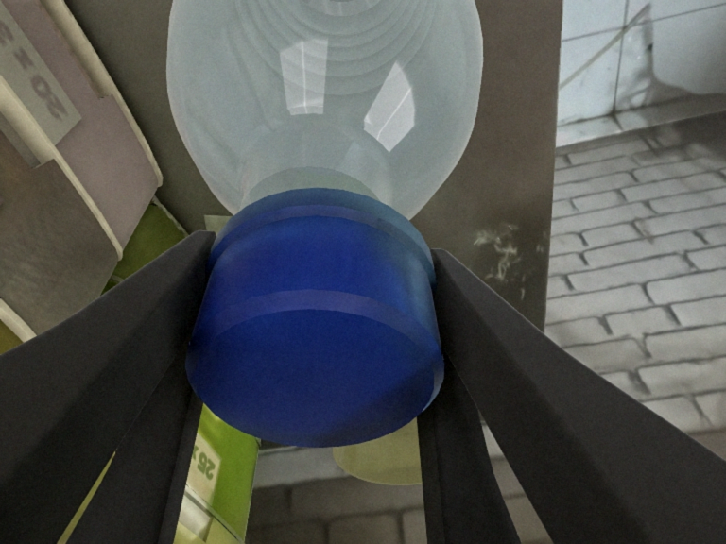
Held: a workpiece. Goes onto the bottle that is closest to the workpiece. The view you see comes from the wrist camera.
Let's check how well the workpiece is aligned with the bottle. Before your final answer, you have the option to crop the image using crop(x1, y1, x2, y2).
crop(130, 40, 490, 400)
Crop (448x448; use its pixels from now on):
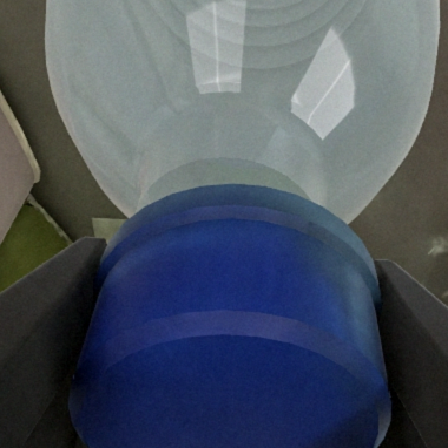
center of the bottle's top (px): [229, 240]
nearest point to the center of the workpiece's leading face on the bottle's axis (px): [224, 290]
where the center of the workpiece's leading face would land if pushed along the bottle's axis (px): [242, 251]
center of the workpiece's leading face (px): [239, 301]
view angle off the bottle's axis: 38 deg
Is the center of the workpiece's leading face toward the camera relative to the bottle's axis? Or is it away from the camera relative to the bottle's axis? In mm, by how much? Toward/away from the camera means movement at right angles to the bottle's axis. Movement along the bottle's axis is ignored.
away, 2 mm
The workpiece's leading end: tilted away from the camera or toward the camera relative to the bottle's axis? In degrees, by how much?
toward, 1 deg
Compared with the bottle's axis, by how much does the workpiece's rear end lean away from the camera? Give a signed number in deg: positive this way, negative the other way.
+1
